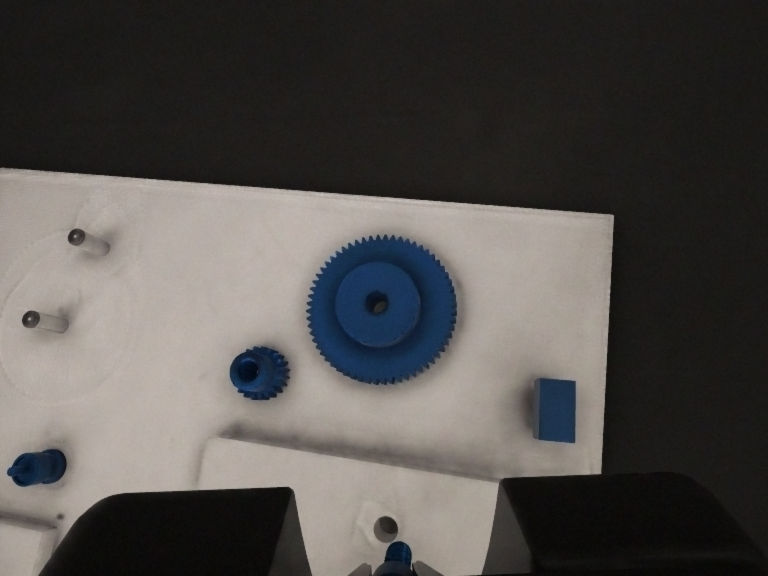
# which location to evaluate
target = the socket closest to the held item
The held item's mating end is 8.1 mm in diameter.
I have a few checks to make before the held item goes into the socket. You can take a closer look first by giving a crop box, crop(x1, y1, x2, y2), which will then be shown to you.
crop(350, 466, 460, 576)
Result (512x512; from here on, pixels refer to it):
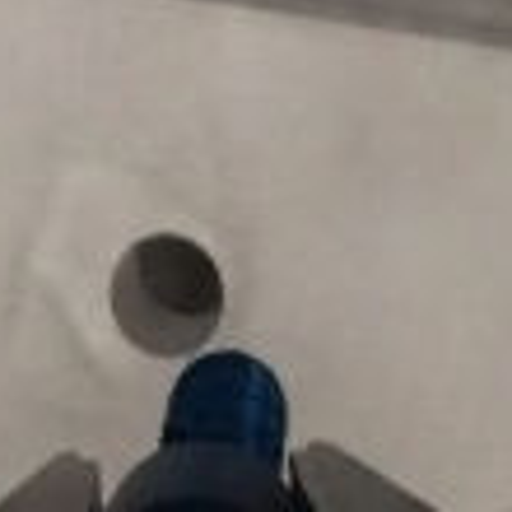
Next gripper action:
Tilt the held item's back end 2 deg to the left and 8 deg toward the top of the picture, pivoting on its leading end. Move the held item 7.5 mm to the left and 2.0 mm toward the top of the picture. Then slide it straight in.
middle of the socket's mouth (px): (166, 295)
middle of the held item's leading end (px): (228, 407)
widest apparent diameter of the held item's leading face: 125 px
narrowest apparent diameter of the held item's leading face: 116 px
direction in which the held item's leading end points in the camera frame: [0.10, 0.09, 0.99]
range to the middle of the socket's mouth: 20.9 cm
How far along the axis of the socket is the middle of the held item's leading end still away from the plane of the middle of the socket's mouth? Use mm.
Unclear when looking along the axis: probably 16 to 38 mm. A side view would help.
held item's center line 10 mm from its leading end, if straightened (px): (211, 449)
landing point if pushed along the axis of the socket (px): (261, 326)
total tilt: 8 deg
